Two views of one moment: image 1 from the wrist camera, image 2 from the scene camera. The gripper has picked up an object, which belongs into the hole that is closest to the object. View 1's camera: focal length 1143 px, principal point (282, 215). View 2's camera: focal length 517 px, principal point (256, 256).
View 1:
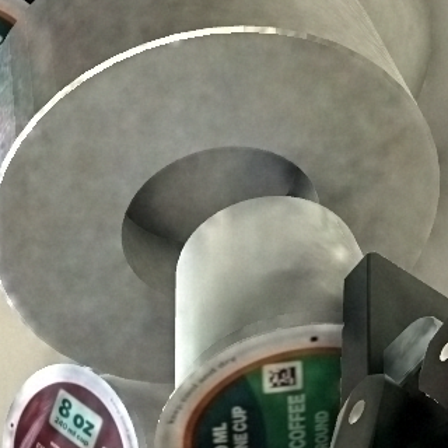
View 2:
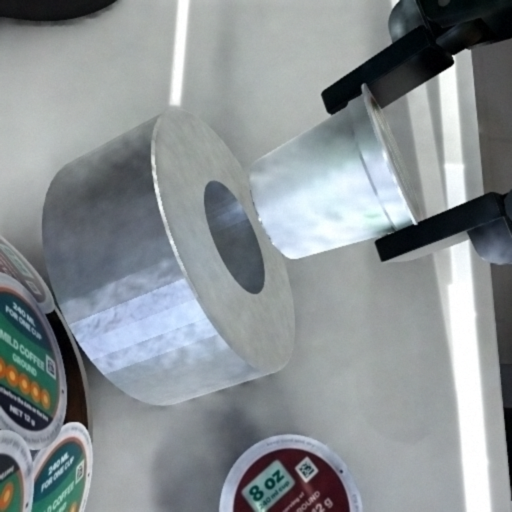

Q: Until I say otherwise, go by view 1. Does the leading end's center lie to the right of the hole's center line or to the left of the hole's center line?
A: right
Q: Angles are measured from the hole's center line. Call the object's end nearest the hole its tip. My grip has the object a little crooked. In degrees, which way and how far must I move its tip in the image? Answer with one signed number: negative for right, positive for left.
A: 3°
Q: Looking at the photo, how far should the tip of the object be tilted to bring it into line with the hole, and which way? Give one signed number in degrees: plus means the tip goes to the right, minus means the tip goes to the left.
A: -3°
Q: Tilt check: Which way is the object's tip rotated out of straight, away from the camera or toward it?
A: The tip is rotated 2° away from the camera.
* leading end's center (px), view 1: (266, 262)
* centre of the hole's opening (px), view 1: (222, 228)
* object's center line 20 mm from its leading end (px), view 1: (282, 333)
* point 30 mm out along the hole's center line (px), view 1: (250, 330)
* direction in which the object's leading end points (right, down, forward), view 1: [-0.16, -0.62, 0.77]
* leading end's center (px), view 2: (272, 211)
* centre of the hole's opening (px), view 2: (236, 236)
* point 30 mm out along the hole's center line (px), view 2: (317, 203)
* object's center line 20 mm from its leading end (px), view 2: (325, 189)
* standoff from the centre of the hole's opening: 13.4 mm
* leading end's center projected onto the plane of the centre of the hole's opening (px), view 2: (238, 226)
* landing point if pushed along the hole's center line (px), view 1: (253, 220)
